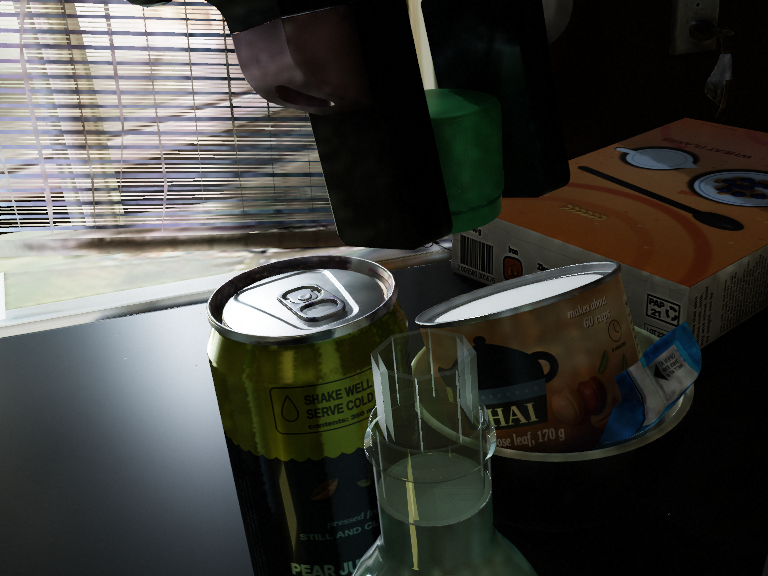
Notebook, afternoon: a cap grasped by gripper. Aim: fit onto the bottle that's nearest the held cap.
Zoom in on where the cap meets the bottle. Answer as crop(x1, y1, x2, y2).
crop(200, 30, 640, 470)
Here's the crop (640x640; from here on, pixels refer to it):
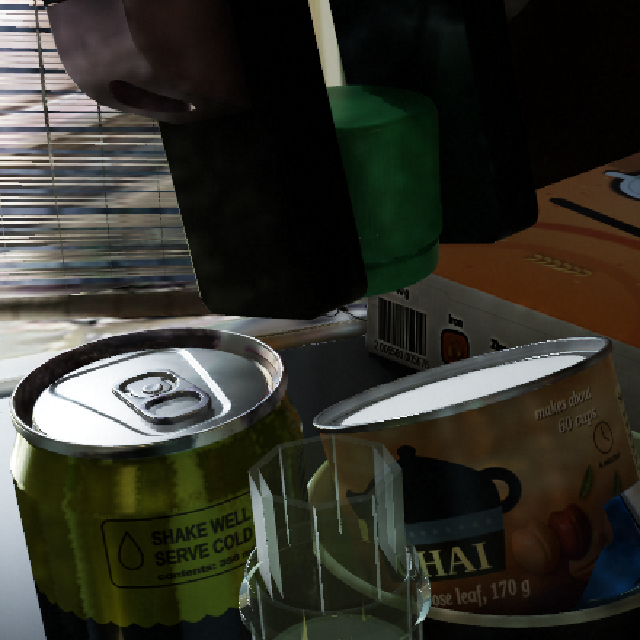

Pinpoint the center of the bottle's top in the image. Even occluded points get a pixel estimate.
(324, 469)

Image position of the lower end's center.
(340, 263)

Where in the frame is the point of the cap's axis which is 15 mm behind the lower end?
(334, 145)

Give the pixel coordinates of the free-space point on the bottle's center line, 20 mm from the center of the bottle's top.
(312, 329)

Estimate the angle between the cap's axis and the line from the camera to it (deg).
70°

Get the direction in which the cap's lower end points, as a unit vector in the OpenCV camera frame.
[0.08, 0.90, 0.43]

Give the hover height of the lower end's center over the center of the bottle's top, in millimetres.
27 mm

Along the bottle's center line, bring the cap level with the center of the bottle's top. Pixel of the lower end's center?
(353, 451)

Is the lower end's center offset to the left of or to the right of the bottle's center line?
right

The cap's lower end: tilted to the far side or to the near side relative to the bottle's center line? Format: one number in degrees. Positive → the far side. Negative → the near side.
1

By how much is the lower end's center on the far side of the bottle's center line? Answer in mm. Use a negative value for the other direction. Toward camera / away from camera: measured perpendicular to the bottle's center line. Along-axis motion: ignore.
4

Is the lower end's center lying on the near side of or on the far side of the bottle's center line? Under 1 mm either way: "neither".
far side

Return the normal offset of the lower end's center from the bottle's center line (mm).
6 mm
